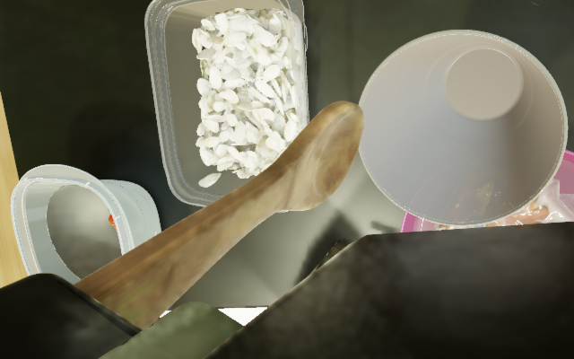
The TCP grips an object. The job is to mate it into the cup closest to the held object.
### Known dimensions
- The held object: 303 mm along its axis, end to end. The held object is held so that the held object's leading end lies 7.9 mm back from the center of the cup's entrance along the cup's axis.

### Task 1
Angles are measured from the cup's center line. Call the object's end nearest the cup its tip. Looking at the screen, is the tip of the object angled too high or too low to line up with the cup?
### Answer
Too low
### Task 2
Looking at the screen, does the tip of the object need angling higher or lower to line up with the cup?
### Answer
Higher
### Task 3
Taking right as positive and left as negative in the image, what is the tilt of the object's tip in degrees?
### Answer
-3°
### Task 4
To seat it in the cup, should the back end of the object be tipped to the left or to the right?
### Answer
left
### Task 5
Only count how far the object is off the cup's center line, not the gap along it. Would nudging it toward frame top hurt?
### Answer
No
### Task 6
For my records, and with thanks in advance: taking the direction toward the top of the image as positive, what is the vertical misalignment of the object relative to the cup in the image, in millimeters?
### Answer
-6.4 mm
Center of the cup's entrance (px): (452, 133)
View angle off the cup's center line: 15 degrees
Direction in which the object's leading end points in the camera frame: [0.35, -0.26, 0.90]
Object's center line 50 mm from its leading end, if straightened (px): (320, 166)
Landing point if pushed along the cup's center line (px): (359, 136)
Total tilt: 4 degrees
